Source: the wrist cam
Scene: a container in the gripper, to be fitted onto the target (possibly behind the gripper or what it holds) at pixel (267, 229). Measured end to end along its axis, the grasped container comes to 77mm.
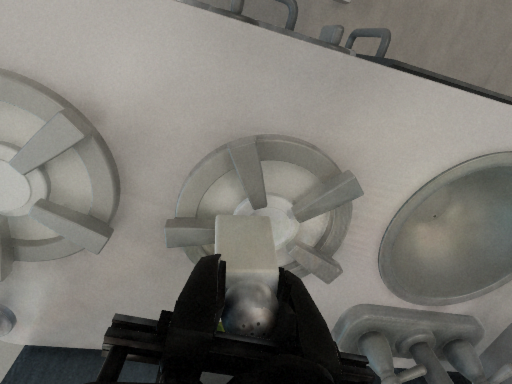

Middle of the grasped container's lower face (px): [242, 239]
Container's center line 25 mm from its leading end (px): [243, 260]
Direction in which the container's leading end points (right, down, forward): [-0.08, -0.33, 0.94]
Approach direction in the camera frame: [-0.10, -0.48, 0.87]
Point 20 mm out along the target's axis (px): [271, 246]
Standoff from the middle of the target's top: 18.6 mm
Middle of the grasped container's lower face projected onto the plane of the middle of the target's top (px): [240, 223]
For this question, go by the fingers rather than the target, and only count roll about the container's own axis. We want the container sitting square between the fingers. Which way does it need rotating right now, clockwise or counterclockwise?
It needs rotating clockwise, by 12°.
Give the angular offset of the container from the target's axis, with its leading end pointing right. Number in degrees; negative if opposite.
0
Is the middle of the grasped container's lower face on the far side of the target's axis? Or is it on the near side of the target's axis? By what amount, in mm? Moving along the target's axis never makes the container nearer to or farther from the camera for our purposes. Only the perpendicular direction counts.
8.8 mm to the near side
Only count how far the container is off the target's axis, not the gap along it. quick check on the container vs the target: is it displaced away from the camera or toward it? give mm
toward the camera, 8.8 mm
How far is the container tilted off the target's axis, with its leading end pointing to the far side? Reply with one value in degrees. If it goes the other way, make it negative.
+9
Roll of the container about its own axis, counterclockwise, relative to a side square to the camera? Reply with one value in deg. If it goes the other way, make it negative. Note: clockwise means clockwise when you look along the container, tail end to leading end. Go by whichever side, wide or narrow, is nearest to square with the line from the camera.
-7
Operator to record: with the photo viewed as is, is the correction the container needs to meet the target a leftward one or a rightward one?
Rightward
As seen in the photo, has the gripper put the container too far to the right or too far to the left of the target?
It has put it too far to the left.
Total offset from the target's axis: 20.1 mm
